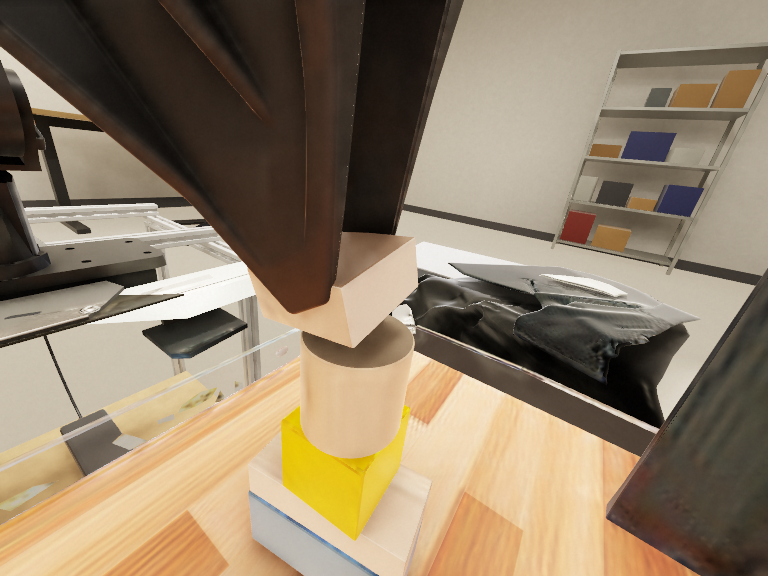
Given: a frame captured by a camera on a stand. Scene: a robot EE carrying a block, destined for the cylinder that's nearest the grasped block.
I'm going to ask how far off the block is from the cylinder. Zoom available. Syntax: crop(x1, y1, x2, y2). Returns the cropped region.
crop(220, 160, 480, 420)
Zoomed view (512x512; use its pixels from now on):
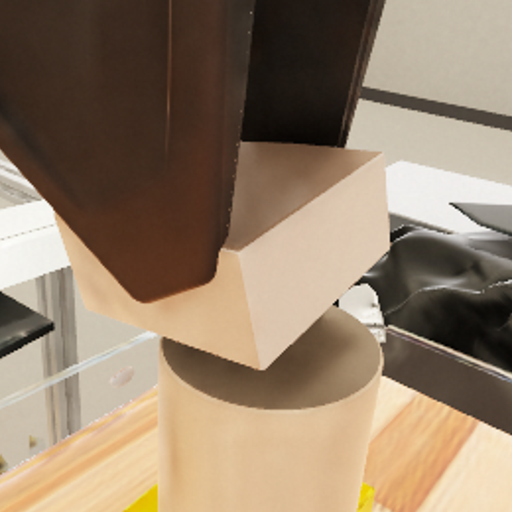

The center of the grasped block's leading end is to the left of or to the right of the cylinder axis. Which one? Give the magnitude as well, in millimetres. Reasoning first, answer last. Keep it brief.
Leading end at [244, 279], cylinder at [273, 340]
Gap along the axis ≈ 8.0 mm
Pushed straight on, it lands at [240, 331]
Its miss has a component of 33.5 px left
Scale that way ≈ 7.29 px/mm
Offset = 33.5 / 7.29 = 4.6 mm
Answer: left, 4.6 mm

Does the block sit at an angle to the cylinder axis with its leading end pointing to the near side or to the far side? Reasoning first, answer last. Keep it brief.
If it were straight, the block would be seen about 64° from end-on
It's seen about 61° from end-on
Its top leans 64 - 61 = 3° to the near side, so its leading end points to the far side
Answer: far side

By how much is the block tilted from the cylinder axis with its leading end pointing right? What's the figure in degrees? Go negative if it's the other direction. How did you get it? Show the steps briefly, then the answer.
Leading end at [244, 279]
10 mm back along its center line: [231, 211]
If it were straight, that would be at [249, 208]
The difference has a component of 17.8 px left
At about 7.97 px/mm, that's 17.8 / 7.97 = 2.2 mm
Its top leans asin(2.2 / 10) = 13° that way, so its leading end points right
Answer: 13

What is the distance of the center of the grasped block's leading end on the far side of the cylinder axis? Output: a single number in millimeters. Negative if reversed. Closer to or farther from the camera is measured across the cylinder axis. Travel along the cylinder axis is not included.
1.8

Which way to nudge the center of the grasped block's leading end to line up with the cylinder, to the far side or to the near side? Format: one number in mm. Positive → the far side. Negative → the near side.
-1.8
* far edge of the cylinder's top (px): [275, 289]
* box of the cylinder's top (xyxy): [158, 289, 384, 411]
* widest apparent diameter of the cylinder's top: 227 px
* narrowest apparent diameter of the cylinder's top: 120 px
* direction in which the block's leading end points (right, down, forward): [0.11, 0.88, 0.46]
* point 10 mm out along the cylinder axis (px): [279, 274]
